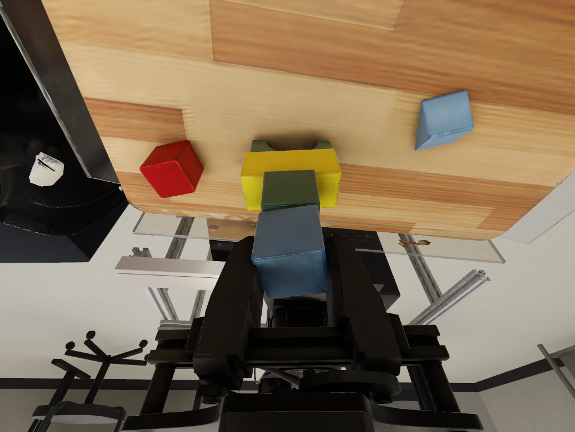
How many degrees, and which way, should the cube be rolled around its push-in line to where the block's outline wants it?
8° clockwise.
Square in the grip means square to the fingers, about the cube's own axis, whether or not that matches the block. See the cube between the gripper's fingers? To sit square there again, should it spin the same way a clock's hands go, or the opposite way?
It should spin the same way as a clock's hands, by 7°.
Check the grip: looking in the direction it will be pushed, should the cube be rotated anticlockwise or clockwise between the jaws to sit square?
It should be rotated clockwise between the jaws.
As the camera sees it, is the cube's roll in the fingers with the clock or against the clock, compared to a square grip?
against the clock
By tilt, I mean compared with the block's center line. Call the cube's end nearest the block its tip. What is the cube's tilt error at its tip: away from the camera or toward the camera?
The tip is off by 6° away from the camera.
